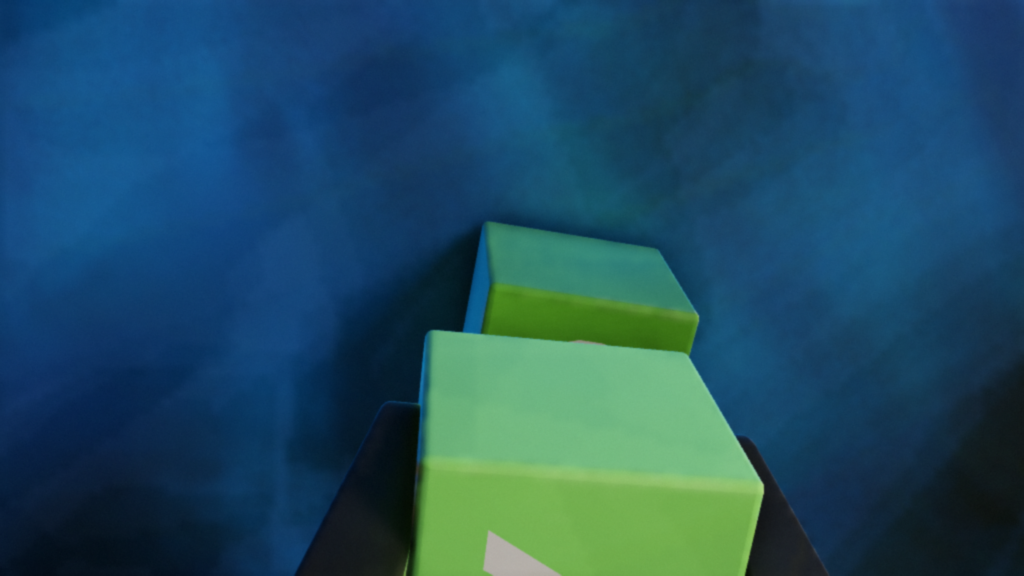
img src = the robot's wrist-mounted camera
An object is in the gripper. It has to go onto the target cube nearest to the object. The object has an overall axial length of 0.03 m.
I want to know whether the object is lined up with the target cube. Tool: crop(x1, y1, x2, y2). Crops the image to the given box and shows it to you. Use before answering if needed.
crop(270, 16, 830, 576)
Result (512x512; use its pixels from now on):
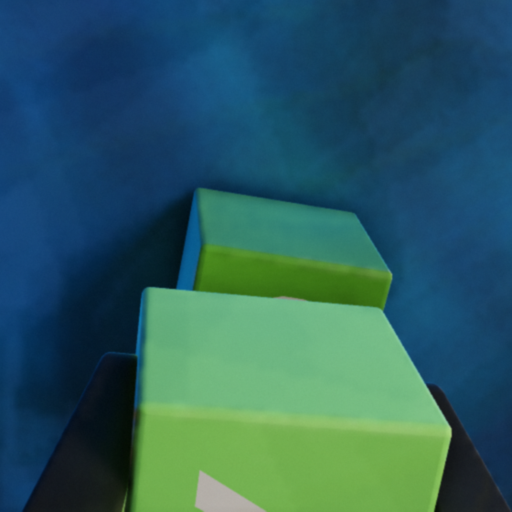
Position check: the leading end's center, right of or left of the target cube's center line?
left
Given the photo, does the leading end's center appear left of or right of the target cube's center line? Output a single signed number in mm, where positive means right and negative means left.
-5.8
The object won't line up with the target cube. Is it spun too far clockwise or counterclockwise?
It's spun 4° too far counterclockwise.
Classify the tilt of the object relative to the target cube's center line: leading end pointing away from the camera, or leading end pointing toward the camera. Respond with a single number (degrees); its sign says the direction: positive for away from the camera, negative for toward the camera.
2
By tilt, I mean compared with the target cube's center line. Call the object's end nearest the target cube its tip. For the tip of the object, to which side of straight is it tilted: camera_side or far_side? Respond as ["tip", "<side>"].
["tip", "far_side"]
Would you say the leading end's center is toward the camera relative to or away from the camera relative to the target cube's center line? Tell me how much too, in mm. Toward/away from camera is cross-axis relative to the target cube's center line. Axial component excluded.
toward, 6.3 mm
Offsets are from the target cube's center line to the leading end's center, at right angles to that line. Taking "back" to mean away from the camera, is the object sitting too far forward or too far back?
too far forward
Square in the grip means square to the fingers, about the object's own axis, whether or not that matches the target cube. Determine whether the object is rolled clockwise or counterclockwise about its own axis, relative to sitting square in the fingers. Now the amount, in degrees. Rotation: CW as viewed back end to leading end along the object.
counterclockwise, 1°
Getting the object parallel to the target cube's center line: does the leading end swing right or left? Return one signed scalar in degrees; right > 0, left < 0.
1
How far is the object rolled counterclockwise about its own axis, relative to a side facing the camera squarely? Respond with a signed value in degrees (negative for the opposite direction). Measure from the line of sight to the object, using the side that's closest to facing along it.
-17
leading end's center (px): x=248, y=403
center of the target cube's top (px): x=279, y=348
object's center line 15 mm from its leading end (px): x=260, y=468
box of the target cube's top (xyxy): [167, 244, 395, 442]
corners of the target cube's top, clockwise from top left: x=200, y=244, x=395, y=274, x=350, y=442, x=167, y=418
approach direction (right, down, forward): [-0.06, -0.36, 0.93]
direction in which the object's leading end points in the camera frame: [-0.06, -0.33, 0.94]
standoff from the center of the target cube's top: 24.8 mm
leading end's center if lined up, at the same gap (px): x=301, y=435
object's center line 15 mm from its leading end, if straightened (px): x=259, y=471
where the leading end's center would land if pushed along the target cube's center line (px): x=234, y=319
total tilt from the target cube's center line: 2°
